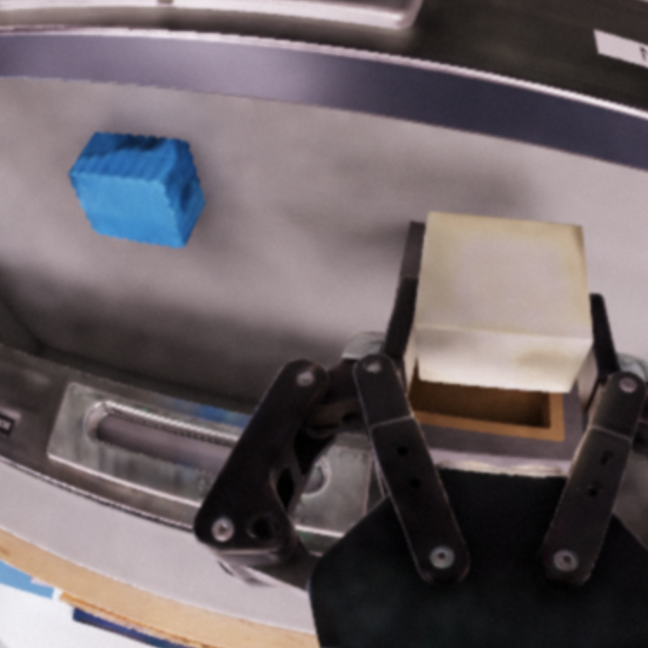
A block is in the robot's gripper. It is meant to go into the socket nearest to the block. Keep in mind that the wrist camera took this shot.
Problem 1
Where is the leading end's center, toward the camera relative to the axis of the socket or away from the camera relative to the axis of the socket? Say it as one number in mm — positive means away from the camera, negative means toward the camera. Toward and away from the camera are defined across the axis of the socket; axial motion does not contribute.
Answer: 2.5
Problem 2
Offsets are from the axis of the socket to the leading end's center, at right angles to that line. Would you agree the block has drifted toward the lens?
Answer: No
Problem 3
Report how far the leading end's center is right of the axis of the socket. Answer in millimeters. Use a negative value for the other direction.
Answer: 0.1
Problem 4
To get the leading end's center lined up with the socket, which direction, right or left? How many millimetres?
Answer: Left, 0.1 mm
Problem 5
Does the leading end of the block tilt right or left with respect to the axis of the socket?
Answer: Right
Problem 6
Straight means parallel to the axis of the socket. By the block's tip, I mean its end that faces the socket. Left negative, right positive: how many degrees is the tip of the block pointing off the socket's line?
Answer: 6°
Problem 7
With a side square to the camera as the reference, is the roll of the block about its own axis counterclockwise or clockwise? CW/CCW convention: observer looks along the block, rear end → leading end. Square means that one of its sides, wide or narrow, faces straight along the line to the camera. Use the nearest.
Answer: Counterclockwise
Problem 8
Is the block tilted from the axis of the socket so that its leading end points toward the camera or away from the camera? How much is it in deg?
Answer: Away, 5 degrees
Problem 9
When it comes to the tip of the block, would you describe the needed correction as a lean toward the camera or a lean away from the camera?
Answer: Toward
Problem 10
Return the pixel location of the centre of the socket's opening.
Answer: [482, 365]
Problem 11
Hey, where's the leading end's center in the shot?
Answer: [496, 332]
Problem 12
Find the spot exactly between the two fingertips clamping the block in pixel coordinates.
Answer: [500, 299]
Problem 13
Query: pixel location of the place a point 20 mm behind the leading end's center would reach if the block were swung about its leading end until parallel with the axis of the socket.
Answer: [508, 303]
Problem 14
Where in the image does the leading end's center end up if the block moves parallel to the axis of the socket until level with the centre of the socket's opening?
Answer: [484, 360]
